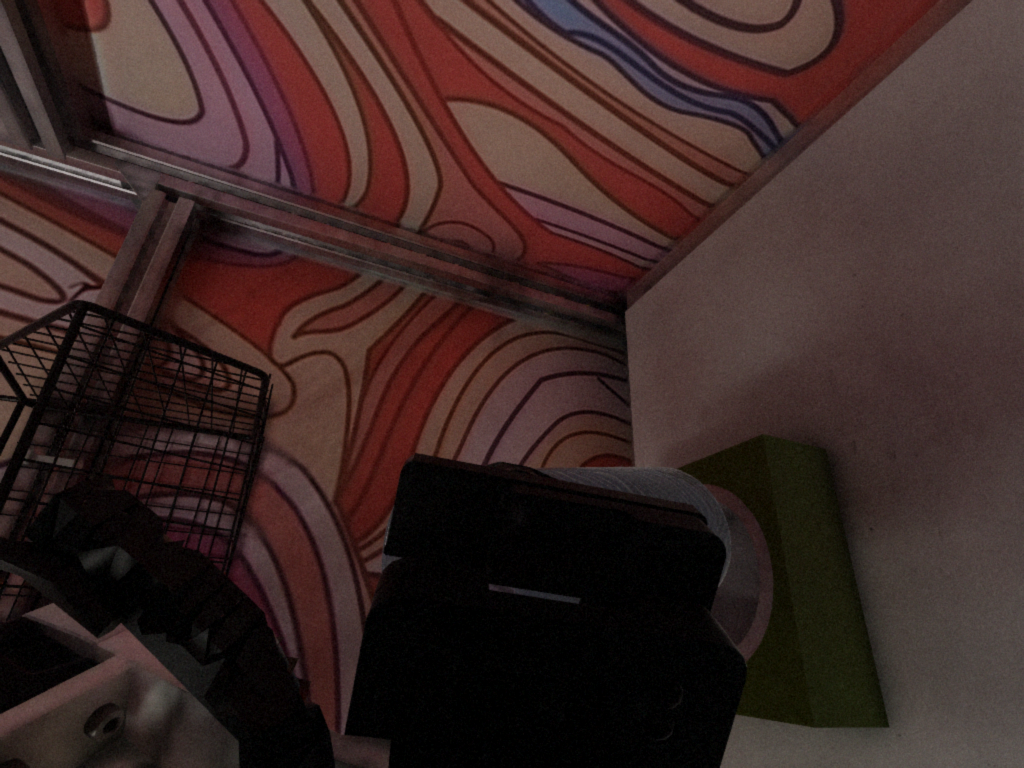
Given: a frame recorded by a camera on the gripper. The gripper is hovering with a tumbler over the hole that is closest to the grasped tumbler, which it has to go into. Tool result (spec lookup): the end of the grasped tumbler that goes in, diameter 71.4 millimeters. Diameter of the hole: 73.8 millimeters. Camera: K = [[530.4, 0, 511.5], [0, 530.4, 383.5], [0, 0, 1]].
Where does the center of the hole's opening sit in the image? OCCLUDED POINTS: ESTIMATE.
(700, 573)
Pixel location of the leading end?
(668, 533)
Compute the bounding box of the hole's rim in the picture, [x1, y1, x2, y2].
[654, 498, 759, 656]
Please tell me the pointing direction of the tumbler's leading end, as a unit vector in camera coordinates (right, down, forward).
[0.74, 0.04, 0.67]
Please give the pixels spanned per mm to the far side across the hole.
1.4
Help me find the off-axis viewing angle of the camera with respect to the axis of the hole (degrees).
49 deg
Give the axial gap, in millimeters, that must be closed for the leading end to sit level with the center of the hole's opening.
14.2 mm
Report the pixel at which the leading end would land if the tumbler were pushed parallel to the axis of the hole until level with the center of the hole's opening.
(690, 536)
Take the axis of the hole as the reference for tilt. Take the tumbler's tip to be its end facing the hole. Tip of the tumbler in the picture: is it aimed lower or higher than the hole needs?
higher
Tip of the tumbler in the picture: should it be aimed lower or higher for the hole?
lower
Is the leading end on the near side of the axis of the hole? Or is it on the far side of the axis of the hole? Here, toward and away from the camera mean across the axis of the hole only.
far side
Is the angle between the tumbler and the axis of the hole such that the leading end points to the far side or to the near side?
far side
